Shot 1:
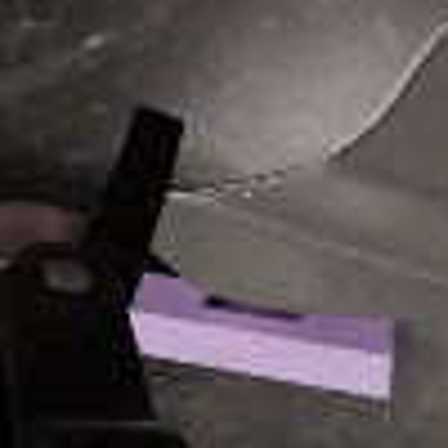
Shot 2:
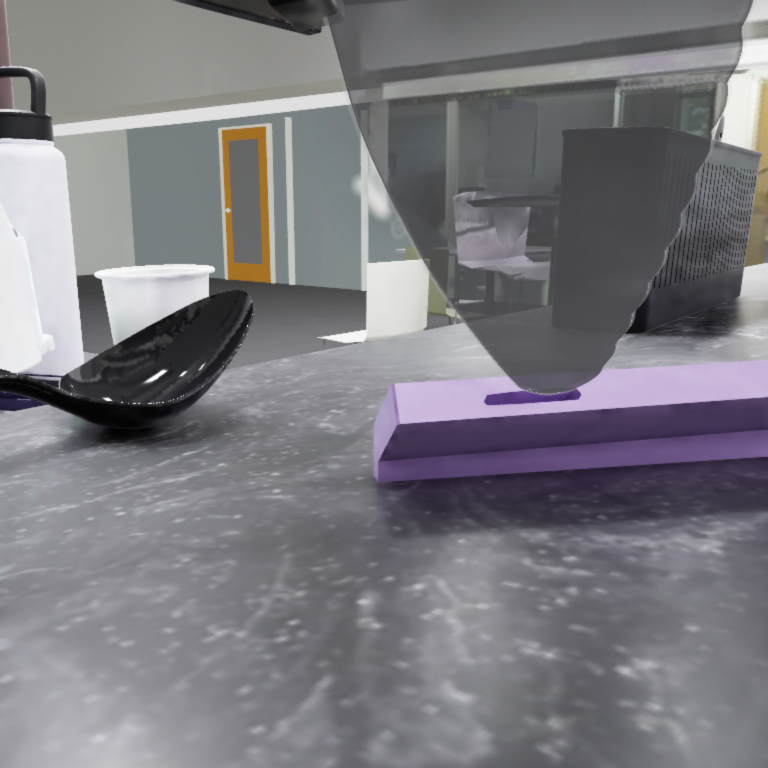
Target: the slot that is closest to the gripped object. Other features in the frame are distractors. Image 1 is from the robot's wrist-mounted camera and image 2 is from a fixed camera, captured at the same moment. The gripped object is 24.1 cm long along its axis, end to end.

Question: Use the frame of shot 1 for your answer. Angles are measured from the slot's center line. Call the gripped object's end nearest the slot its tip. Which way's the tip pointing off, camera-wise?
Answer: Away from the camera.
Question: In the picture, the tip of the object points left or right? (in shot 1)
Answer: left
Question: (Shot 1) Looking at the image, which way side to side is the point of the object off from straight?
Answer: Left
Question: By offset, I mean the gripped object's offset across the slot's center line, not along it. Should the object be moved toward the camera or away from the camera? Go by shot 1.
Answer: toward the camera
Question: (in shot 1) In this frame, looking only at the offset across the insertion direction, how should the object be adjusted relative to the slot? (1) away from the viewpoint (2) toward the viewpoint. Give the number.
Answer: 2
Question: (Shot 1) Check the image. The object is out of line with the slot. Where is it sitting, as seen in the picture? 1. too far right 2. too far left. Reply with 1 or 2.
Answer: 2
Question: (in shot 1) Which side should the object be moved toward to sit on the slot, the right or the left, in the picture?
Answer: right
